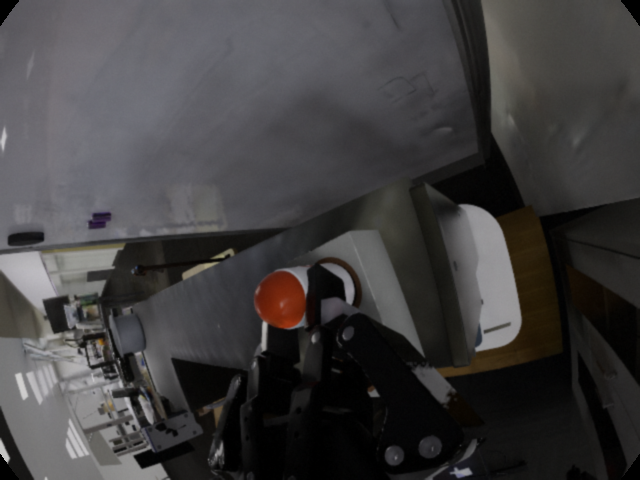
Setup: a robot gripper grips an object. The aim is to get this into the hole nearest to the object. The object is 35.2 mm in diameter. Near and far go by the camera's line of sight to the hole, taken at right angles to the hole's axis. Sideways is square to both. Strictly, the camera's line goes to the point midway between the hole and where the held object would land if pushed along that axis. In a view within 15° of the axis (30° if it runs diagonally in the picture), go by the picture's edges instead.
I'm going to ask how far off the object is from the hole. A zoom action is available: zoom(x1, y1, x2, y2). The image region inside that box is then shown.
zoom(240, 220, 390, 370)
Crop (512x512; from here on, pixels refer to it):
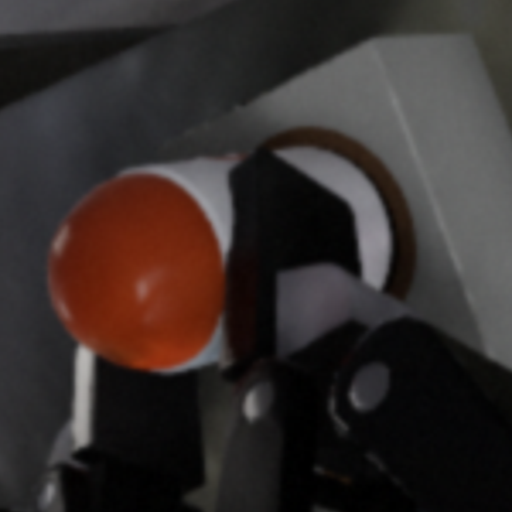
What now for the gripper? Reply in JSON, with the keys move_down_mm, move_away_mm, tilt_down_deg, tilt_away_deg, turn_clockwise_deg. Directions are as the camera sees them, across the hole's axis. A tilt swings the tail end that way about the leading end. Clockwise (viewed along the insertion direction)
{"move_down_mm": 0.1, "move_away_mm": 1.8, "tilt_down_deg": 5, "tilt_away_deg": 3, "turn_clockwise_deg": 0}
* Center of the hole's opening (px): [315, 238]
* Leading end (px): [313, 238]
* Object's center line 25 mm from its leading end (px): [233, 255]
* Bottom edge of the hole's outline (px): [348, 325]
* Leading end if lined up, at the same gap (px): [306, 241]
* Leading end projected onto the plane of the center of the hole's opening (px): [322, 235]
